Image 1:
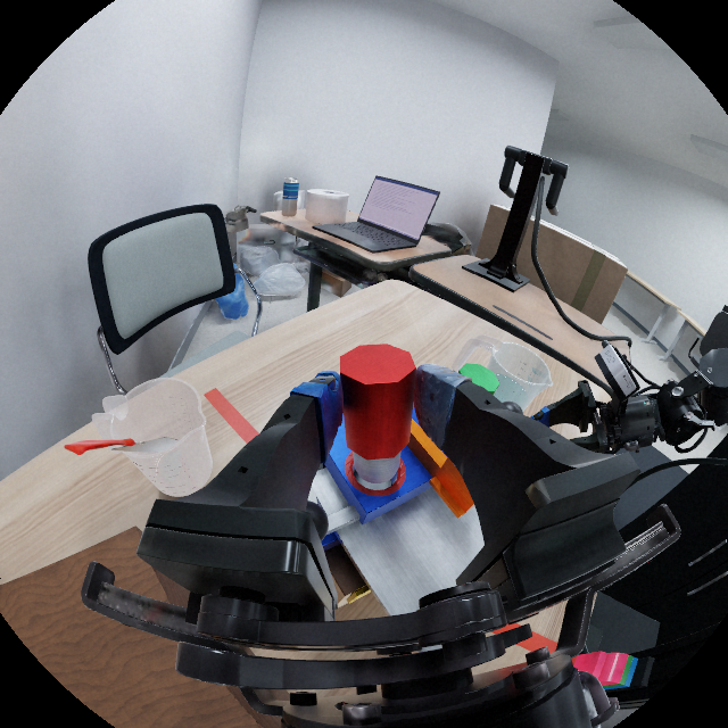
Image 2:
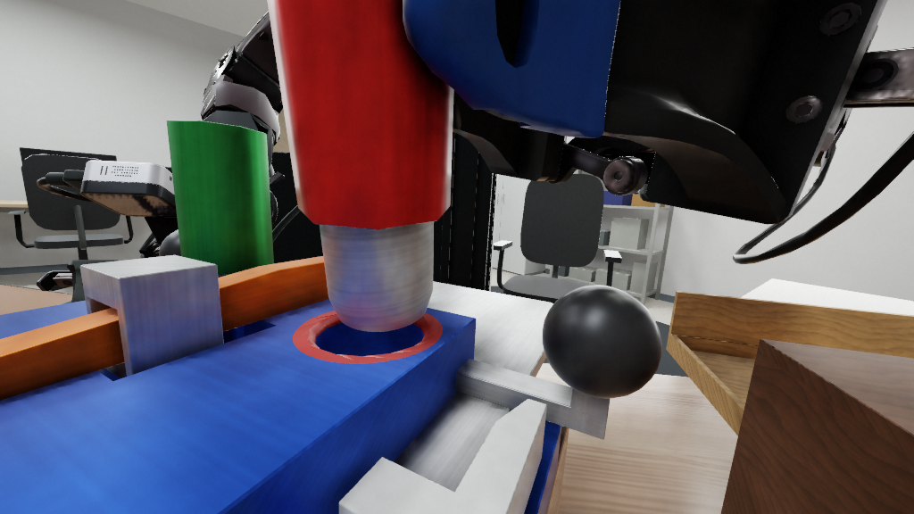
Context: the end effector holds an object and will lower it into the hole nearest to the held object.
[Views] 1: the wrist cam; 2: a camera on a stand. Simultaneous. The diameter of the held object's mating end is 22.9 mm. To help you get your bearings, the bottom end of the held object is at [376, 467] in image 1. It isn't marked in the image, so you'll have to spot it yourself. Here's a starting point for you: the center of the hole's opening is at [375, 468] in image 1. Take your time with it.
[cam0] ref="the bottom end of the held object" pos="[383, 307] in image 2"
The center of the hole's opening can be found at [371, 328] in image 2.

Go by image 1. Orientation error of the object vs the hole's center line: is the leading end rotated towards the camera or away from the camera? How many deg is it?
3 degrees towards
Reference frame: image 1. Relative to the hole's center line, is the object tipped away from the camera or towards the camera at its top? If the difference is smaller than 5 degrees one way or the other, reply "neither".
neither
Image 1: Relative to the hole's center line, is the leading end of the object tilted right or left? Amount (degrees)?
12 degrees right
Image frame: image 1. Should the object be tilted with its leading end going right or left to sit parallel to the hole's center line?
Left
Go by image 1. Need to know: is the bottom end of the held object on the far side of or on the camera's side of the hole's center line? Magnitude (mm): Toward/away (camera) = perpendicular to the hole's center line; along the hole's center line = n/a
2.6 mm to the camera's side
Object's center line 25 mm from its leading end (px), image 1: [376, 433]
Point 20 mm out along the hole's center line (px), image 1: [383, 447]
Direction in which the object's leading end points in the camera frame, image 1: [0.03, 0.85, 0.53]
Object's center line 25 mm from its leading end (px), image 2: [377, 200]
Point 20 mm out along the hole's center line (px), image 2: [371, 243]
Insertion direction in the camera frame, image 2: [-0.05, 0.98, 0.17]
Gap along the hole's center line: 5.0 mm
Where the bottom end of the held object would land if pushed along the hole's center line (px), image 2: [383, 327]
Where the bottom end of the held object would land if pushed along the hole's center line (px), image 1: [375, 472]
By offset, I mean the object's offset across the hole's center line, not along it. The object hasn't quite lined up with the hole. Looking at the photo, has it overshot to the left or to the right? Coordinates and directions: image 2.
It has overshot to the right.
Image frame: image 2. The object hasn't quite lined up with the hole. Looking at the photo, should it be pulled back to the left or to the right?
It should be pulled back to the left.
